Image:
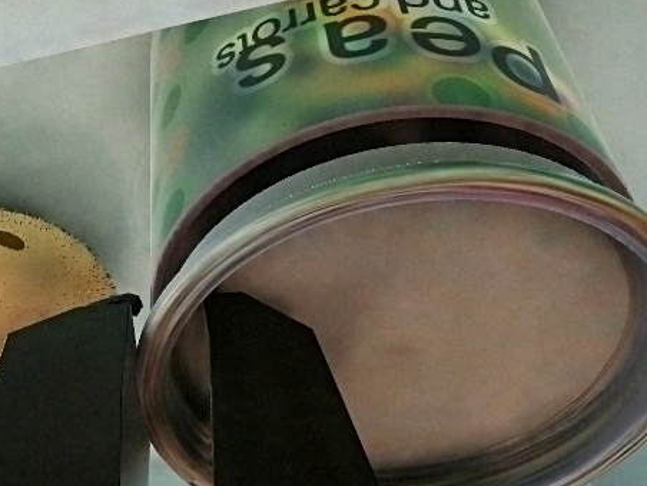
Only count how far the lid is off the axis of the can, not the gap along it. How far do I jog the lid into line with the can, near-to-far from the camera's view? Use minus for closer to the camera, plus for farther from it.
+4 mm

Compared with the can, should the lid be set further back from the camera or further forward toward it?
Further back
